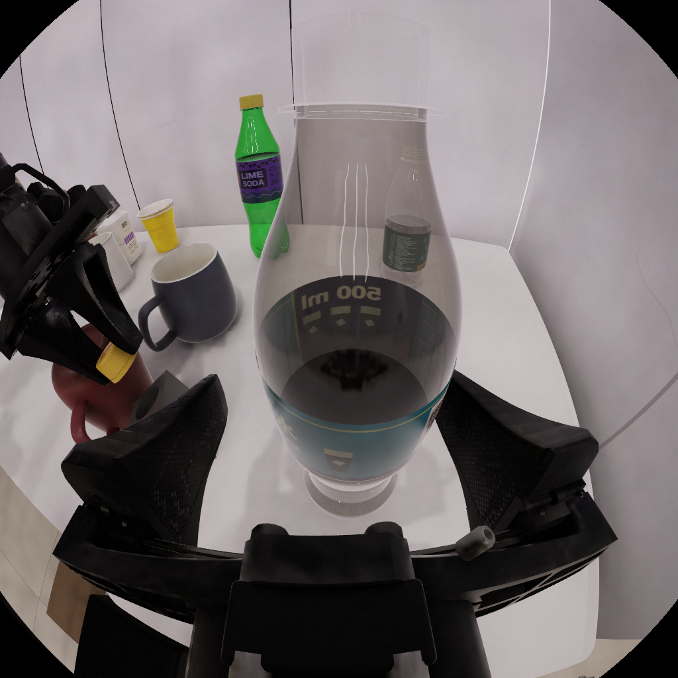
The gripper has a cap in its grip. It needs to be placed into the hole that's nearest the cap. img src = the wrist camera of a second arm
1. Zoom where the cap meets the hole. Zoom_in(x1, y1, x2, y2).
zoom_in(80, 320, 220, 460)
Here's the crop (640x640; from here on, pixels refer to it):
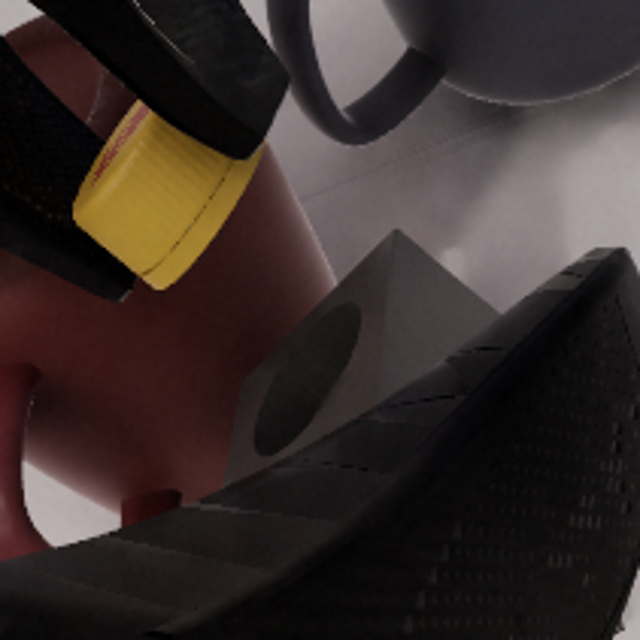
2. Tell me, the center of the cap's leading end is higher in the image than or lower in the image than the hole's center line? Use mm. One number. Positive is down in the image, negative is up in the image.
-12.2
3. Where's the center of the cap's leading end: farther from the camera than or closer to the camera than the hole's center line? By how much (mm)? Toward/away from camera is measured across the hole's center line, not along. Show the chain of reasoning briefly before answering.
Leading end at (209, 205), hole at (305, 377)
Gap along the axis ≈ 35.2 mm
Pushed straight in, it lands at (372, 340)
Its miss has a component of 34.6 px closer to the camera
Scale that way ≈ 1.88 px/mm
Offset = 34.6 / 1.88 = 18.4 mm
=> 18.4 mm closer
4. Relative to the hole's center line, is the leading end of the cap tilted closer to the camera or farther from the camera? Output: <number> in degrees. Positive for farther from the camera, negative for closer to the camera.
+1
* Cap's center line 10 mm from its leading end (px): (160, 166)
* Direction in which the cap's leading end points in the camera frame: [0.47, 0.62, 0.63]
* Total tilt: 2 degrees
